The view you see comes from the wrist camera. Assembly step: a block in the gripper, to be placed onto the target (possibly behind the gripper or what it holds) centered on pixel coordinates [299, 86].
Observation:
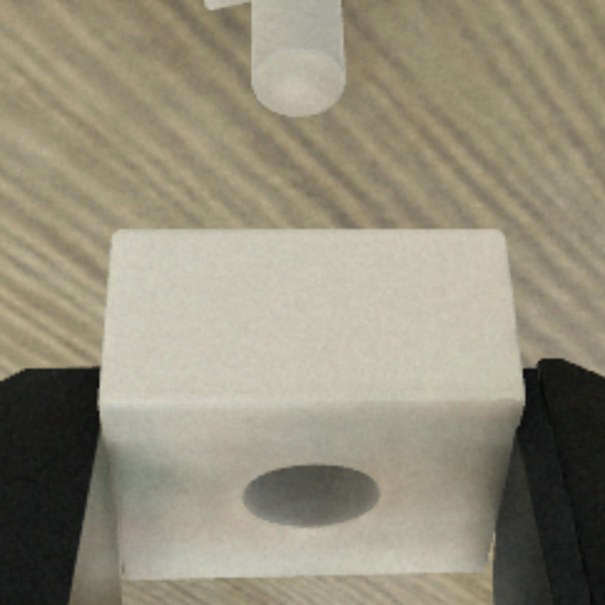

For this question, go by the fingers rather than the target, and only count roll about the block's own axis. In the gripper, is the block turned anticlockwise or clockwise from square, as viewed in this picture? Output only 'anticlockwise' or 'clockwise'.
clockwise

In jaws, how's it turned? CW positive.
+2°

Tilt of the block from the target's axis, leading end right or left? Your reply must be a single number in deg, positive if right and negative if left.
0

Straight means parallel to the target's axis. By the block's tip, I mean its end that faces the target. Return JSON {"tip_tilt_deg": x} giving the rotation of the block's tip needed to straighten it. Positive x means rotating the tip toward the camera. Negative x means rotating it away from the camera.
{"tip_tilt_deg": -6}

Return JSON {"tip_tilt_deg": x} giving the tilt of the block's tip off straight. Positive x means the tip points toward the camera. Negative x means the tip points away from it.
{"tip_tilt_deg": 6}

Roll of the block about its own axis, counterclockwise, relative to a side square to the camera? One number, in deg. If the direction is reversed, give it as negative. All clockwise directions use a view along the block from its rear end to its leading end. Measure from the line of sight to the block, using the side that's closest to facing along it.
-2

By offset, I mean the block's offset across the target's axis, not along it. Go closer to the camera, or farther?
Farther.
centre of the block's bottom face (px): (306, 328)
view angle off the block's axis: 58°
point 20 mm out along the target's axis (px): (303, 240)
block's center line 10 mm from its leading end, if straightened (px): (309, 430)
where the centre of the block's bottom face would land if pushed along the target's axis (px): (299, 81)
